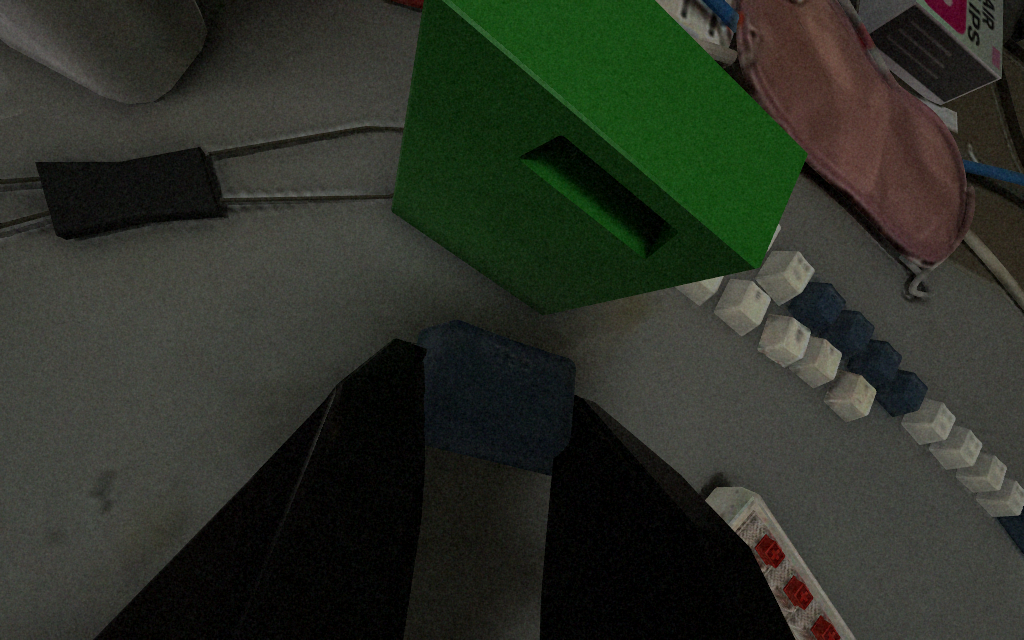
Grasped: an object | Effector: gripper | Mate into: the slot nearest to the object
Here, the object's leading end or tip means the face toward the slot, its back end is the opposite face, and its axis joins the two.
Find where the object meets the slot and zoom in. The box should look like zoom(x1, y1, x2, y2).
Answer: zoom(240, 30, 810, 600)
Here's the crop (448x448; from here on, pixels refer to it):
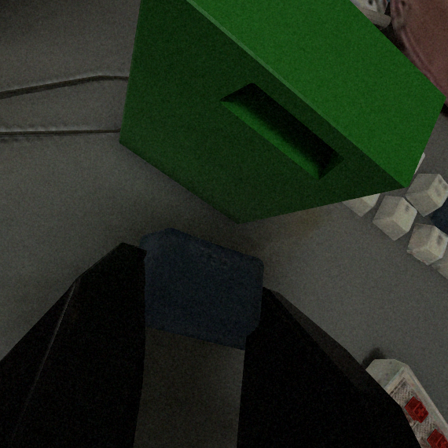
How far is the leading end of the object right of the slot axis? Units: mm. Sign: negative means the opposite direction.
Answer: -1.7
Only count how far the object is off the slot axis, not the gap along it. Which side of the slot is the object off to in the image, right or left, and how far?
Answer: Left, 1.7 mm
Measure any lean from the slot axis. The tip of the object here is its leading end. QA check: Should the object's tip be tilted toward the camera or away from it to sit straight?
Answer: The tip should be tilted 15° toward the camera.
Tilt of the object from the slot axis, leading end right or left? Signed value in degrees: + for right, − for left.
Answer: -18
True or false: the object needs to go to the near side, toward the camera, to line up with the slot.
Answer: True
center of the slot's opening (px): [284, 133]
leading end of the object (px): [209, 247]
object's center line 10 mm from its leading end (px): [201, 292]
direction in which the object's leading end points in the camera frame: [0.16, -0.87, 0.47]
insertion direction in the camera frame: [0.49, -0.84, 0.24]
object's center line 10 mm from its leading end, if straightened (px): [186, 288]
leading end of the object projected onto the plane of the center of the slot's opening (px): [269, 143]
